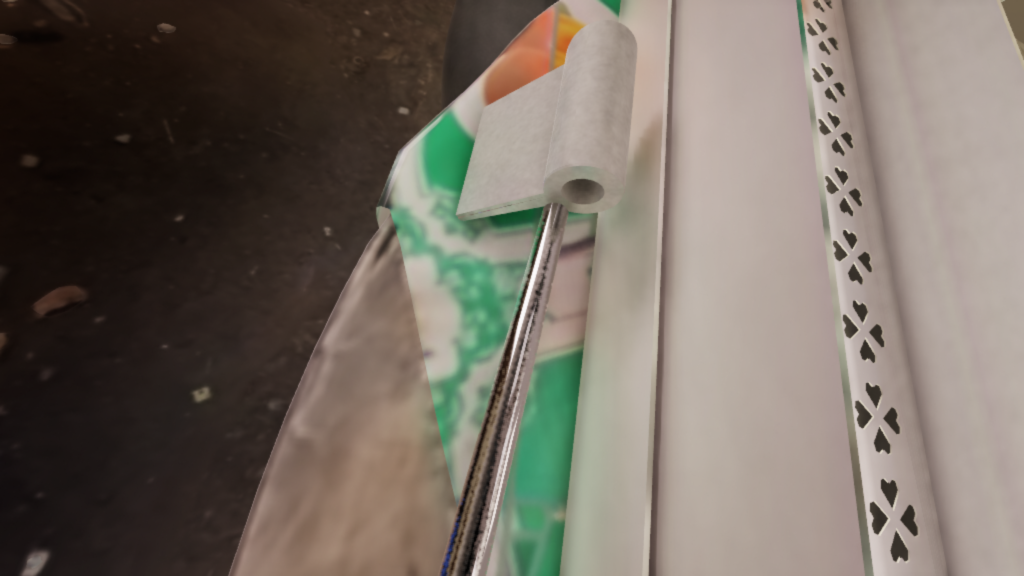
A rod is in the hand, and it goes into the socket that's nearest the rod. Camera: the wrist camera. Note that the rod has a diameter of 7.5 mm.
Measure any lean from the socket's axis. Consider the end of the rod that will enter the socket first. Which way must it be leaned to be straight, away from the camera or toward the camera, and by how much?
Toward the camera, 14°

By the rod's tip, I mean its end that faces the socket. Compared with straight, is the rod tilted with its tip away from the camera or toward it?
It's tilted with its tip away from the camera.

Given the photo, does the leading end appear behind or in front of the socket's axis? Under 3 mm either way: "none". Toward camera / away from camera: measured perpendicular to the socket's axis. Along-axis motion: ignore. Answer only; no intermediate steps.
Behind

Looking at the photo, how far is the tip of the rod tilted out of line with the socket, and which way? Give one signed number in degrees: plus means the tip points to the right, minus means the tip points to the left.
3°

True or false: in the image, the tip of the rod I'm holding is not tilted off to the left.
True
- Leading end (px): (555, 212)
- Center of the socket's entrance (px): (582, 192)
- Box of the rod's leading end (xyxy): [542, 202, 568, 221]
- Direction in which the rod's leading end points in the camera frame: [0.25, -0.83, 0.50]
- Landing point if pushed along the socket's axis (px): (556, 205)
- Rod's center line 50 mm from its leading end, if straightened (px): (527, 389)
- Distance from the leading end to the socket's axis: 10.0 mm
